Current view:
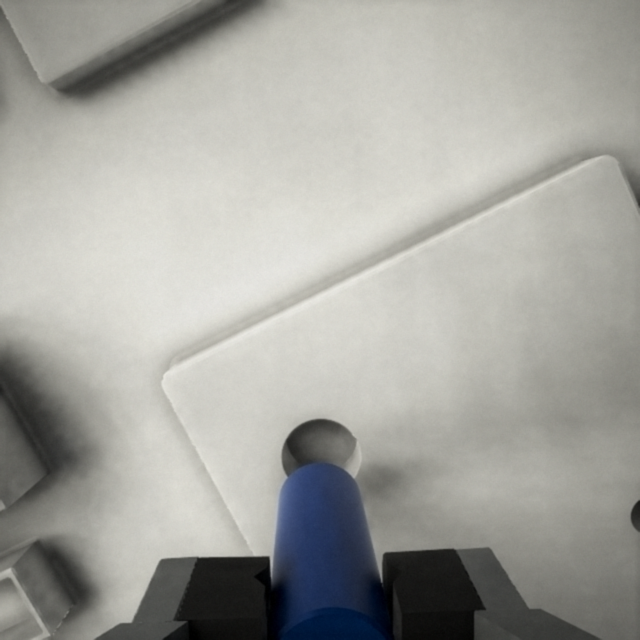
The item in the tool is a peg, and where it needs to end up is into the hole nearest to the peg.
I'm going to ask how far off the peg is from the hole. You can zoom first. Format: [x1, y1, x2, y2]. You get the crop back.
[130, 300, 470, 640]
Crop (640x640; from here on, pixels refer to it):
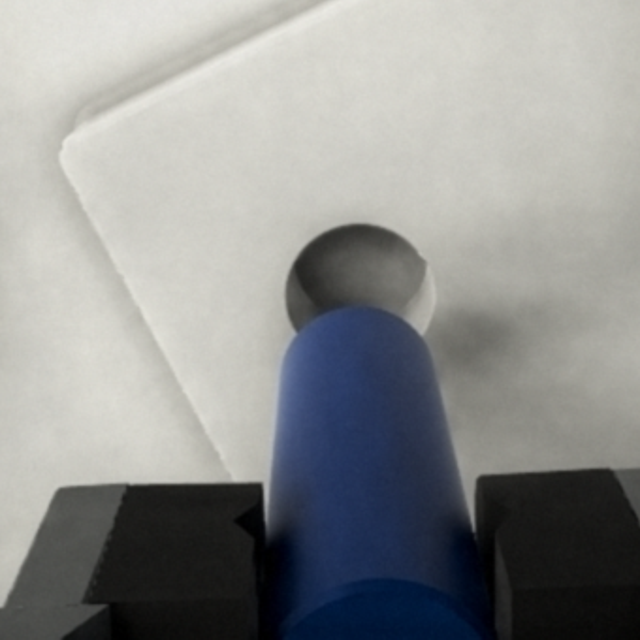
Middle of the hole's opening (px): [360, 296]
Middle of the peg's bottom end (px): [357, 379]
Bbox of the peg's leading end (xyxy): [279, 304, 435, 453]
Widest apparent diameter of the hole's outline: 147 px
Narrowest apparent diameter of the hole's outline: 140 px
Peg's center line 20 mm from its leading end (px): [364, 475]
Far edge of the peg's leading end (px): [356, 454]
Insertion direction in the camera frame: [0.01, -0.14, 0.99]
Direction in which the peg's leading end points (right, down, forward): [-0.03, -0.12, 0.99]
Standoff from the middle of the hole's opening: 14 mm
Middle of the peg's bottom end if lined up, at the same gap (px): [359, 343]
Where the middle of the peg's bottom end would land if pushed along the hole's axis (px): [358, 329]
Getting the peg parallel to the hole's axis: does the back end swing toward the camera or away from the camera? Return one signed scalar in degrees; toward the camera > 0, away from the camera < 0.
-1
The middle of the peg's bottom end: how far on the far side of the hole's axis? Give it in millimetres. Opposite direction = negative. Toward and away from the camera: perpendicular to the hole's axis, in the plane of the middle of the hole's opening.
4
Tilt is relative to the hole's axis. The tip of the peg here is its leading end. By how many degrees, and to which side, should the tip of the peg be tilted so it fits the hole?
2° to the right
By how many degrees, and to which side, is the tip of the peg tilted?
2° to the left
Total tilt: 2 degrees
